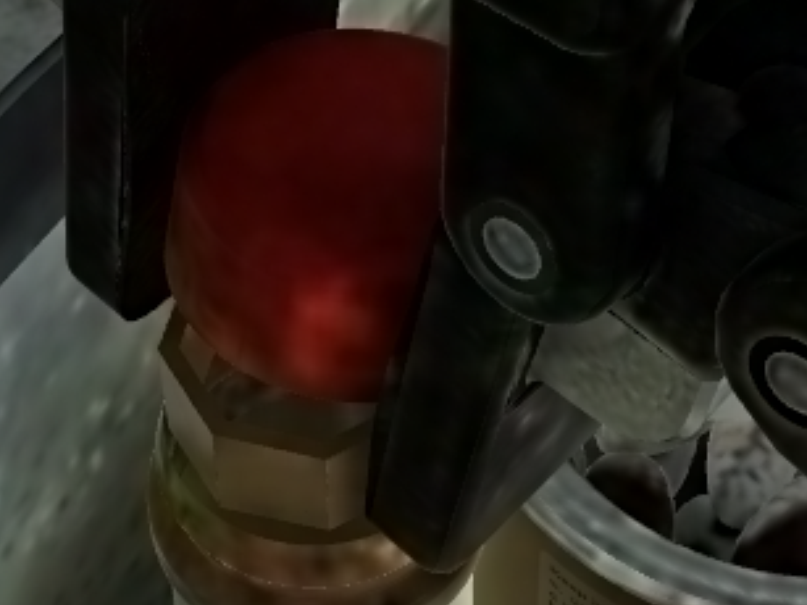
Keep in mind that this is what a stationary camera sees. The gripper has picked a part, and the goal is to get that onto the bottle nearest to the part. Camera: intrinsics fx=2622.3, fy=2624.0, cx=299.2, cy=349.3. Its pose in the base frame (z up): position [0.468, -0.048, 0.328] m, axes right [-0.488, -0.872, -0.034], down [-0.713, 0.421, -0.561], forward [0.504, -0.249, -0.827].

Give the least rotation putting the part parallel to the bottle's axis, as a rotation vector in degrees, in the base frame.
[-6, 1, 0]
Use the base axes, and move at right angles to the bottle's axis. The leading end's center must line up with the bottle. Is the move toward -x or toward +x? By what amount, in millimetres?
2.2 mm -x
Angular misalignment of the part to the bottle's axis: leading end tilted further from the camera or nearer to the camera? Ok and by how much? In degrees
1° nearer
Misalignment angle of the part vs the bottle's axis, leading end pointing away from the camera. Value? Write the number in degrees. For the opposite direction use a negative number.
-1
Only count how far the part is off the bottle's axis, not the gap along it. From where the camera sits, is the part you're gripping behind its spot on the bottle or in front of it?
Behind
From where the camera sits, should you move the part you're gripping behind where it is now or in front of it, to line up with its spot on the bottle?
In front
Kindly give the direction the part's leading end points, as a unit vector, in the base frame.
[0.02, 0.10, -0.99]
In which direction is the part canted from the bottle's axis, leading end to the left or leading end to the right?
Left
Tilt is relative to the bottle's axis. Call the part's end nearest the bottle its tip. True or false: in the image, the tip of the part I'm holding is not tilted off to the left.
False
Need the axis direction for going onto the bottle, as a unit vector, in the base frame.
[0.00, 0.00, -1.00]
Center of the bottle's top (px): (306, 332)
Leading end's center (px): (348, 267)
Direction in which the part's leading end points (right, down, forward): [-0.07, 0.58, 0.81]
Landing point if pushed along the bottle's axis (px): (348, 282)
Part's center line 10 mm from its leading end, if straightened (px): (345, 180)
